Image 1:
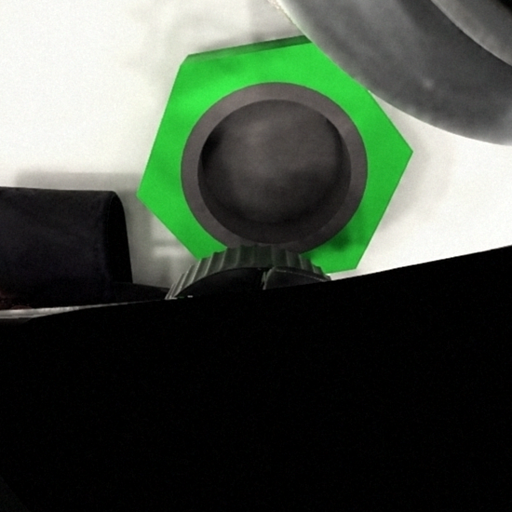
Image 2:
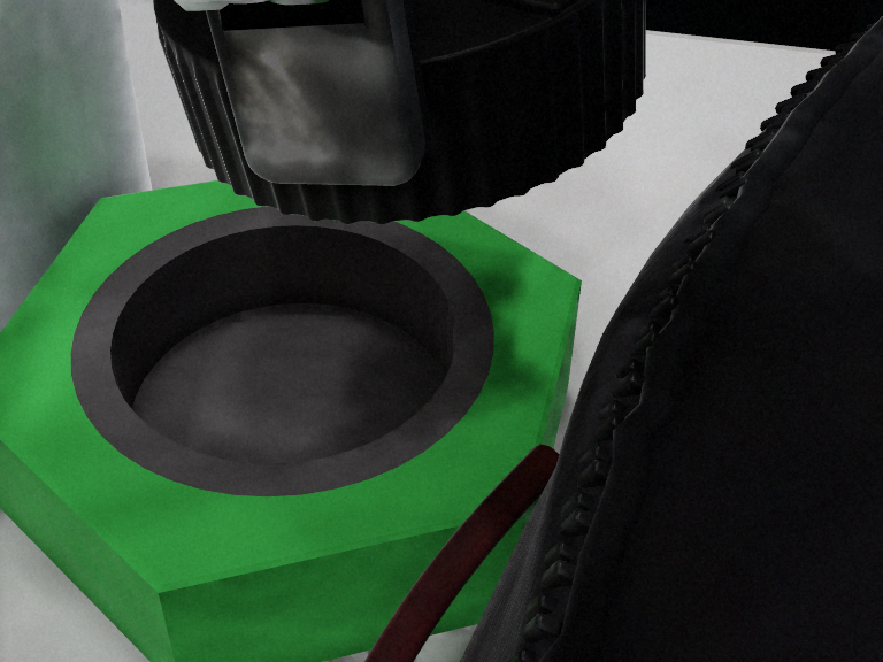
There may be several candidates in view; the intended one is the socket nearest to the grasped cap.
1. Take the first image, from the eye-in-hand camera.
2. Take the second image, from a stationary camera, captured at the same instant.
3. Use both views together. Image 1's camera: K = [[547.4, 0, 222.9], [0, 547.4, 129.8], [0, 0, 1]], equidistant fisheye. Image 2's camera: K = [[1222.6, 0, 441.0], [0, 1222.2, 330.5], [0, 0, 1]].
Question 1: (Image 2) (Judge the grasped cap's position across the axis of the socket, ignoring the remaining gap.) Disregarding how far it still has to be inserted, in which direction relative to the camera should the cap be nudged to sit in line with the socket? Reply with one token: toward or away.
away

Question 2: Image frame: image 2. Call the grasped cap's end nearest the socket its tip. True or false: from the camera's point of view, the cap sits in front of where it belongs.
True

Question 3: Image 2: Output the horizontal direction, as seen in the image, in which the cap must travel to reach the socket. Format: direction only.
left

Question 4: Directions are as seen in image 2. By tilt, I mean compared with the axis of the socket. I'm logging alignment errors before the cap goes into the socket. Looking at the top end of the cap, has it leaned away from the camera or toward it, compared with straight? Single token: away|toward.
away

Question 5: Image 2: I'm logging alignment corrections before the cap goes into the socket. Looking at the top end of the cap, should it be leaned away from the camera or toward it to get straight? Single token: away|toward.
toward

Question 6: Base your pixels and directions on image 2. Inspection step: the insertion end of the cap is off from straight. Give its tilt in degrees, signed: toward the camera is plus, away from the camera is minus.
3°

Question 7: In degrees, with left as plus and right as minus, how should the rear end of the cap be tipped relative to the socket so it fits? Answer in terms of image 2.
-8°

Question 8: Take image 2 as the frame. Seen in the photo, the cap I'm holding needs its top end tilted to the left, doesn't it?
No
